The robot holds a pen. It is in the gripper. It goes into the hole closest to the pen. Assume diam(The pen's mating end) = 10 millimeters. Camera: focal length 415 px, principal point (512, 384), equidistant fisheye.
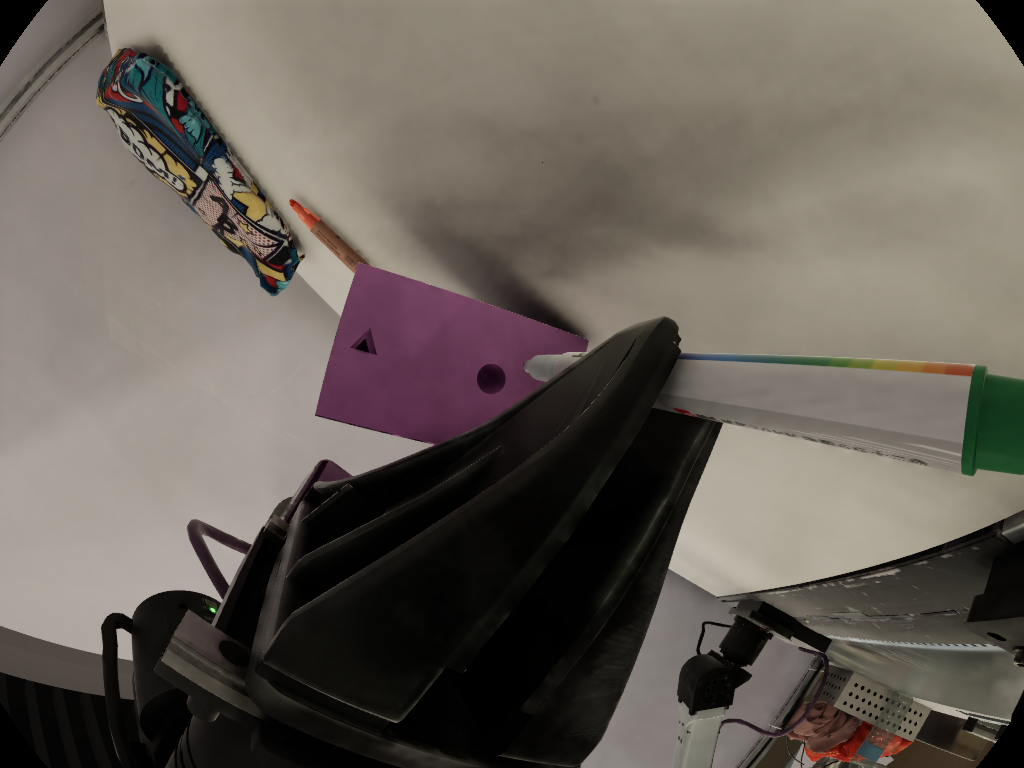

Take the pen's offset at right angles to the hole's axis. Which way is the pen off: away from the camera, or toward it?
away
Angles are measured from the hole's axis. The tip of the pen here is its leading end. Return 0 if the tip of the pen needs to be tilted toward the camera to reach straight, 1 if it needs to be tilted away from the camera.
0
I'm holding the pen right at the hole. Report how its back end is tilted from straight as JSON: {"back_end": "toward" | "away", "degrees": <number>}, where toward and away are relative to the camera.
{"back_end": "toward", "degrees": 4}
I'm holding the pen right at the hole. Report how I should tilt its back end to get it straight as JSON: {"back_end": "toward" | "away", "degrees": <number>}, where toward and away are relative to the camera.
{"back_end": "away", "degrees": 4}
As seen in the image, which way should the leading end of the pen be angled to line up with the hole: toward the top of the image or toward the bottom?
bottom
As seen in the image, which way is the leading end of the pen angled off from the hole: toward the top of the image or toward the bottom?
top
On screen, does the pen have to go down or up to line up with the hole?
Down
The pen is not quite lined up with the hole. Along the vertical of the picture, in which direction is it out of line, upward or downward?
Upward
